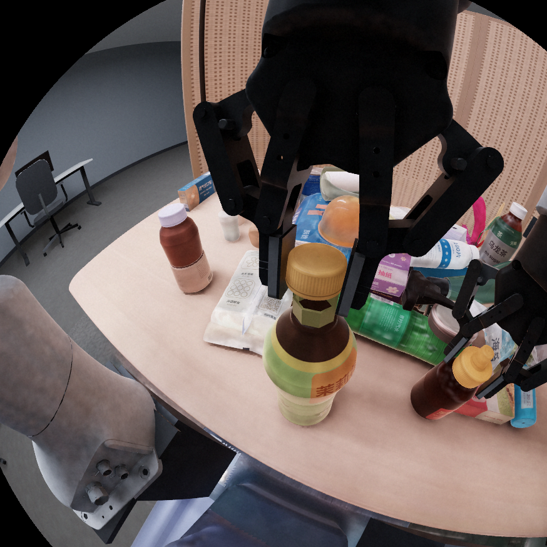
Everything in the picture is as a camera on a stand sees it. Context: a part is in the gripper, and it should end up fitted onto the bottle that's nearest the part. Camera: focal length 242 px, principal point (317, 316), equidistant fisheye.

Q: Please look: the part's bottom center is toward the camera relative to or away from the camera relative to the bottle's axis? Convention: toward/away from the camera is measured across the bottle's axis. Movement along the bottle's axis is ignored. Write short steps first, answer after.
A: Bottom at (314, 281), bottle at (316, 295)
Gap along the axis ≈ 7.0 mm
Pushed straight on, it lands at (313, 290)
Its miss has a component of 4.5 px away from the camera
Scale that way ≈ 1.27 px/mm
Offset = 4.5 / 1.27 = 3.5 mm
=> away

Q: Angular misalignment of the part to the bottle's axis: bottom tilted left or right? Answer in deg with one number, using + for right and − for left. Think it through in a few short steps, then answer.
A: Bottom at (314, 281)
10 mm back along its center line: (316, 266)
If it were straight, that would be at (315, 267)
The difference has a component of 0.7 px right
At about 1.93 px/mm, that's 0.7 / 1.93 = 0.4 mm
Its top leans asin(0.4 / 10) = 2° that way, so its bottom points left
=> -2

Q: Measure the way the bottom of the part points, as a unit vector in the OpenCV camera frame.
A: [-0.11, 0.67, 0.74]

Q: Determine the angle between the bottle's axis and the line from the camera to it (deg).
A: 44°

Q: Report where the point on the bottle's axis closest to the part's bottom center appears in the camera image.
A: (317, 286)

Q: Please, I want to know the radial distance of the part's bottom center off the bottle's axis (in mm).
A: 3.9 mm
